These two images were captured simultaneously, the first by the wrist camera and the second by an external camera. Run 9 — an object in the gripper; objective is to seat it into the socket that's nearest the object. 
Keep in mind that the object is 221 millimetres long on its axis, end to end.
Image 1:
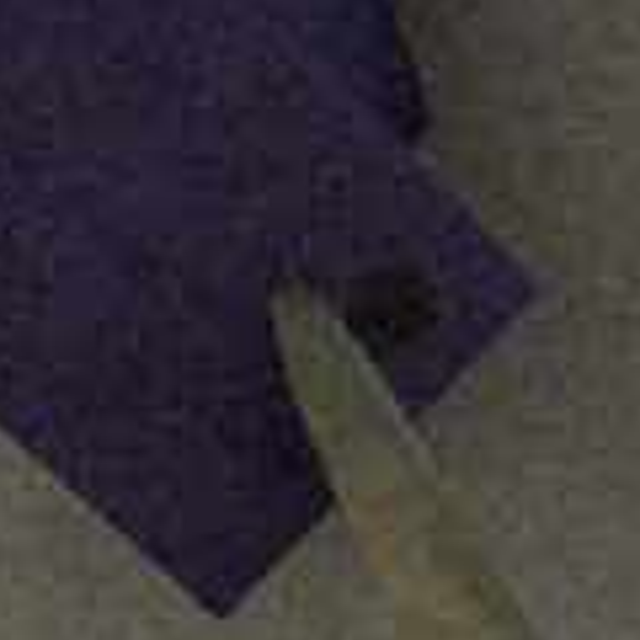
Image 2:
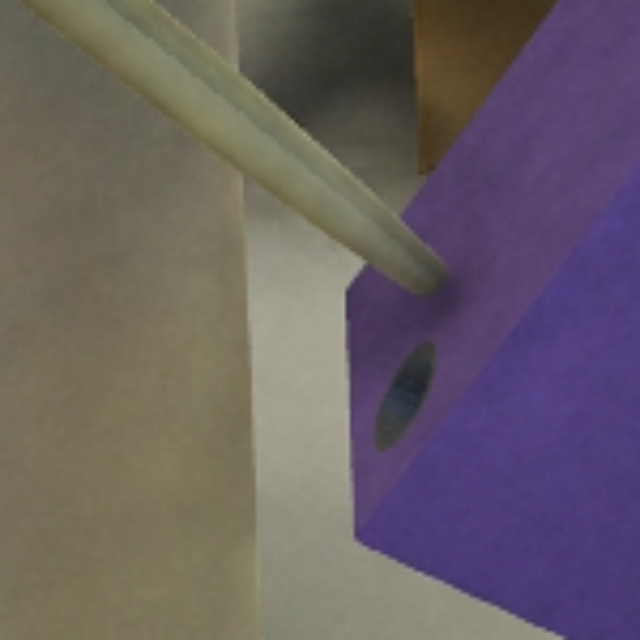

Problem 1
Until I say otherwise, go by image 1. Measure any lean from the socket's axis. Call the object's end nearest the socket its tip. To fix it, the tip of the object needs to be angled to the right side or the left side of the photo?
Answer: It needs to be angled to the left side.

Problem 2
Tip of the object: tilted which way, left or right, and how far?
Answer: 10° to the right

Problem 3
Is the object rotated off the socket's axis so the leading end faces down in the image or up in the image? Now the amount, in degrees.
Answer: down, 5°

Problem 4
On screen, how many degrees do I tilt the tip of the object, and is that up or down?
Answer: 5°, up
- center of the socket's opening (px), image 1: x=393, y=312
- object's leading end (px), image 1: x=292, y=300
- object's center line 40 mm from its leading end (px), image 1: x=428, y=562
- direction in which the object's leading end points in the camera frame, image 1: [-0.17, -0.45, 0.88]
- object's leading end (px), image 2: x=437, y=284
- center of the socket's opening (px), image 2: x=405, y=396
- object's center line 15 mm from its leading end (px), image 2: x=229, y=116
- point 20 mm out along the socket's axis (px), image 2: x=79, y=238
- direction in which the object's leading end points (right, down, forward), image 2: [0.69, 0.61, 0.39]
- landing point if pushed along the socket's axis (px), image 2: x=455, y=293
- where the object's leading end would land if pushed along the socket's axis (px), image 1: x=285, y=292
